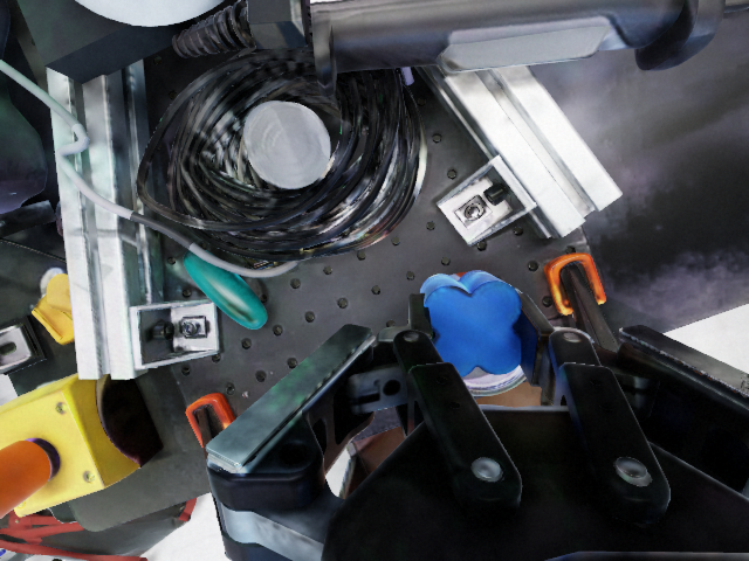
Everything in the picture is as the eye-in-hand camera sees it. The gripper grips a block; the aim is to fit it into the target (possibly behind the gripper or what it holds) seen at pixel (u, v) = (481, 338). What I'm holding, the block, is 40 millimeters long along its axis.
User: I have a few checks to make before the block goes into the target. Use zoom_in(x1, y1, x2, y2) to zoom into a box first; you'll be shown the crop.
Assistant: zoom_in(310, 140, 610, 440)
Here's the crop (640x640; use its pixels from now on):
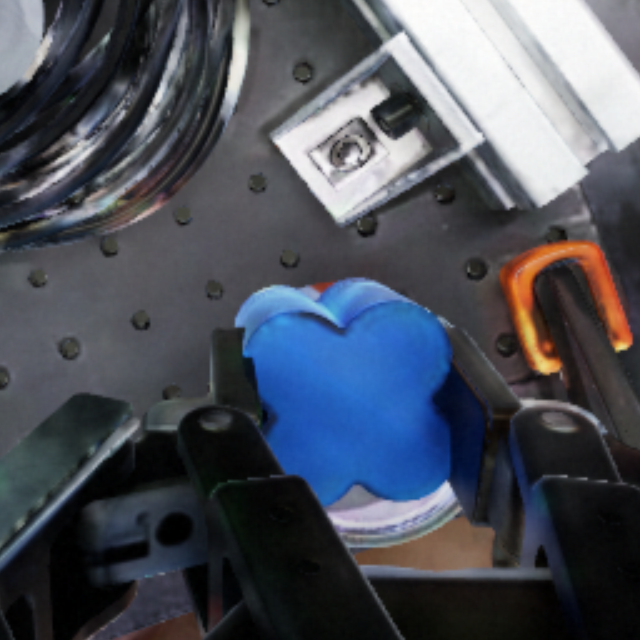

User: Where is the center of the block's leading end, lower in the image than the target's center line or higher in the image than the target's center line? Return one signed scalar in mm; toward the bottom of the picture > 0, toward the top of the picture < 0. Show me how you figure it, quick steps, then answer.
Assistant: Leading end at [320, 362], target at [365, 423]
Gap along the axis ≈ 22.6 mm
Pushed straight in, it lands at [308, 347]
Its miss has a component of 74.7 px toward the top of the picture
Scale that way ≈ 3.92 px/mm
Offset = 74.7 / 3.92 = 19.1 mm
Answer: -19.1

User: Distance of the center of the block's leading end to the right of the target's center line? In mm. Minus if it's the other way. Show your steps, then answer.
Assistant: Leading end at [320, 362], target at [365, 423]
Gap along the axis ≈ 22.6 mm
Pushed straight in, it lands at [308, 347]
Its miss has a component of 58.3 px to the left
Scale that way ≈ 4.04 px/mm
Offset = 58.3 / 4.04 = 14.4 mm
Answer: -14.4

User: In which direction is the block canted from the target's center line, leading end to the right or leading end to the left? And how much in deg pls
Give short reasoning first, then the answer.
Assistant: Leading end at [320, 362]
30 mm back along its center line: [341, 395]
If it were straight, that would be at [341, 389]
The difference has a component of 0.5 px to the right
At about 5.36 px/mm, that's 0.5 / 5.36 = 0.1 mm
Its back end leans asin(0.1 / 30) = 0° that way
Answer: 0°

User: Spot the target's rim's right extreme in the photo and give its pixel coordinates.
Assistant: [483, 425]

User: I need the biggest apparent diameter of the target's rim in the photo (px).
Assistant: 233 px

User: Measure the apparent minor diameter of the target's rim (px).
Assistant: 223 px

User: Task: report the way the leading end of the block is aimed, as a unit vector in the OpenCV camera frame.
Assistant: [0.08, -0.13, 0.99]

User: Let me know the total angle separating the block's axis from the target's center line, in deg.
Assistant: 2°
